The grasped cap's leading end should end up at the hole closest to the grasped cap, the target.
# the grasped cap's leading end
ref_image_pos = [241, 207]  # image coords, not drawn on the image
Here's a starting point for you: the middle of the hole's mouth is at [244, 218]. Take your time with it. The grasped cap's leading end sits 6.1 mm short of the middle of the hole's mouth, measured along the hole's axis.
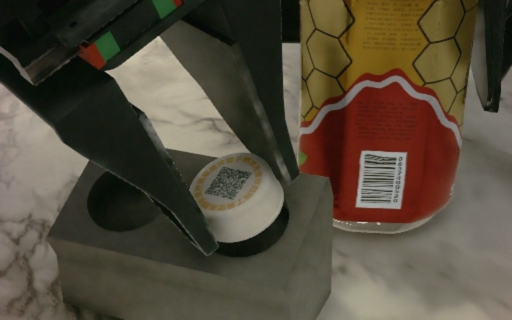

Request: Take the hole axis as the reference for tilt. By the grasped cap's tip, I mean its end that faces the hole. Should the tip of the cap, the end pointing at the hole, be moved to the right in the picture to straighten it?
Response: No
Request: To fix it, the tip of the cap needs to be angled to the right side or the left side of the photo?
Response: It needs to be angled to the left side.
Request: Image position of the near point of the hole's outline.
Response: [256, 254]
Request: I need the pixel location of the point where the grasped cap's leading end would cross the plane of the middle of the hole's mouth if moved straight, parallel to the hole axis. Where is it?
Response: [244, 217]
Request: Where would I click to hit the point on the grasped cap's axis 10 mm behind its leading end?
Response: [230, 188]
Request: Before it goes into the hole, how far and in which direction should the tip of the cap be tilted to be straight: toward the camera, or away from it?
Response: 9° away from the camera
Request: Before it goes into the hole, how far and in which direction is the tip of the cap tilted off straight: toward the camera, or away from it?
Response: 9° toward the camera
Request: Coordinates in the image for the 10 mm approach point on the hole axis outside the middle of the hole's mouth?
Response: [238, 201]
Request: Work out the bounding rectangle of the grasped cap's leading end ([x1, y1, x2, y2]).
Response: [199, 173, 284, 243]
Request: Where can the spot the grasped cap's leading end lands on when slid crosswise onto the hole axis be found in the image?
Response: [240, 208]
